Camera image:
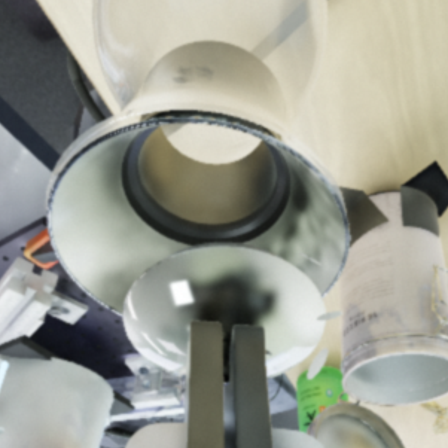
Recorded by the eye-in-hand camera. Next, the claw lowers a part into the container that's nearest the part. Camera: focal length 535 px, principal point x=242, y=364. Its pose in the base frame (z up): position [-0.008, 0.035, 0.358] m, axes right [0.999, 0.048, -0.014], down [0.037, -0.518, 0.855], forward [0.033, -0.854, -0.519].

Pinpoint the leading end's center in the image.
x=225, y=305
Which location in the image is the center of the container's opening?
x=198, y=251
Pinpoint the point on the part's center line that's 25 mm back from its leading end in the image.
x=223, y=382
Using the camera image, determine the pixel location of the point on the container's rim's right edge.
x=338, y=261
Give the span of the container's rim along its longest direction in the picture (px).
292 px
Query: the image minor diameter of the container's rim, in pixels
207 px
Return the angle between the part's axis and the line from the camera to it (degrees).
45.5 deg
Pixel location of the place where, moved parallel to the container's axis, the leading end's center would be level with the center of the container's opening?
x=227, y=255
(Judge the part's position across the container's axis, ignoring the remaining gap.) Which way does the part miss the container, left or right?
right
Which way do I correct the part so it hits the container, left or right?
left
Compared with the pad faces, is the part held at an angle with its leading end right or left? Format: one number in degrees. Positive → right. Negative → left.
1.2
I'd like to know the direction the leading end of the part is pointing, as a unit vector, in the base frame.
[-0.02, -0.12, -0.99]
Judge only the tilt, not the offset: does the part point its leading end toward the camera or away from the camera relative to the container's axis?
away
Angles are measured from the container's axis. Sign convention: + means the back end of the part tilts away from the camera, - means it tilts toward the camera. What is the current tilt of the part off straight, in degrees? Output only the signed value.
-7.0
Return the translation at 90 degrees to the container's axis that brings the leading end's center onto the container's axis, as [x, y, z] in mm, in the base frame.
[-8.0, 0.9, 0.0]
